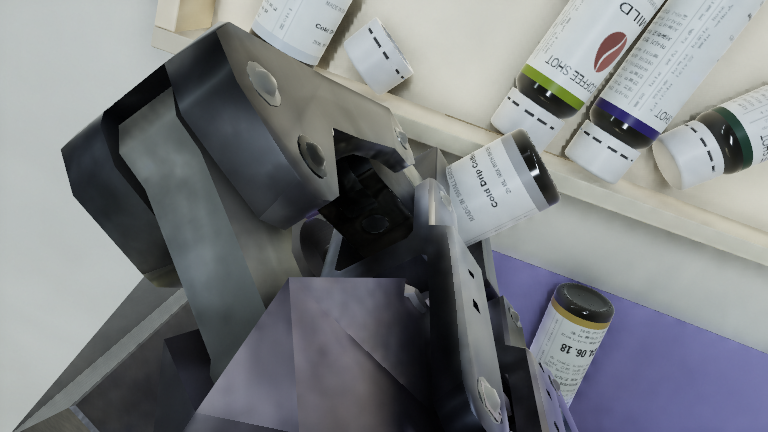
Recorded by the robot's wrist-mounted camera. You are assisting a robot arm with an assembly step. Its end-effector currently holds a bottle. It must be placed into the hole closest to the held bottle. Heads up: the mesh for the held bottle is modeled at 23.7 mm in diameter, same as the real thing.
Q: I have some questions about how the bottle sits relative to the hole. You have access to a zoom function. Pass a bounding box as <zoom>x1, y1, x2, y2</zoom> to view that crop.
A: <zoom>270, 70, 630, 430</zoom>
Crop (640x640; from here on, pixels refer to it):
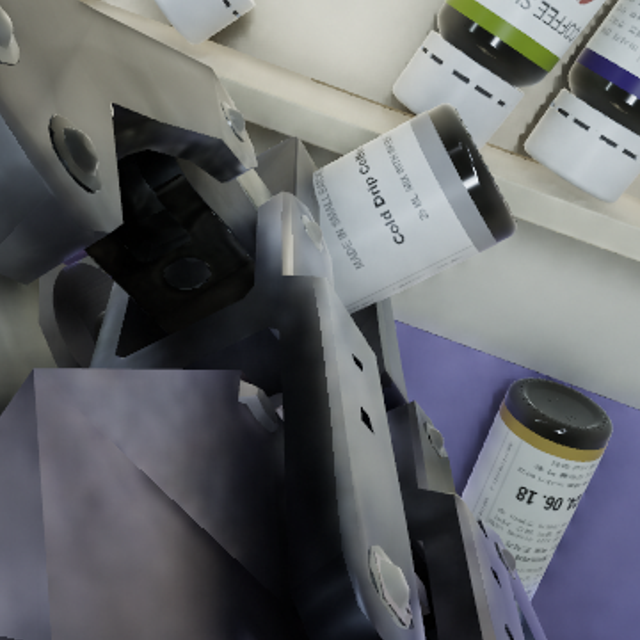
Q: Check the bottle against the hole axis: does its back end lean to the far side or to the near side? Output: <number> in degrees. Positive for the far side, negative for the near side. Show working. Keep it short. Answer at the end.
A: If it were straight, the bottle would be seen about 56° from end-on
It's seen about 65° from end-on
Its back end leans 65 - 56 = 9° to the far side, so its leading end points to the near side
=> 9
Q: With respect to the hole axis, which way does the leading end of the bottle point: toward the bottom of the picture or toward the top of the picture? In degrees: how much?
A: 0°
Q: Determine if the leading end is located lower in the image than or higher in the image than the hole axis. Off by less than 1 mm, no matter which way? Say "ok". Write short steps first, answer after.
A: Leading end at (121, 352), hole at (101, 324)
Gap along the axis ≈ 1.3 mm
Pushed straight in, it lands at (116, 355)
Its miss has a component of 34.3 px toward the bottom of the picture
Scale that way ≈ 5.55 px/mm
Offset = 34.3 / 5.55 = 6.2 mm
=> Lower
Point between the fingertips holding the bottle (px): (290, 241)
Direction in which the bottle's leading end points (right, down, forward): [-0.84, 0.45, 0.31]
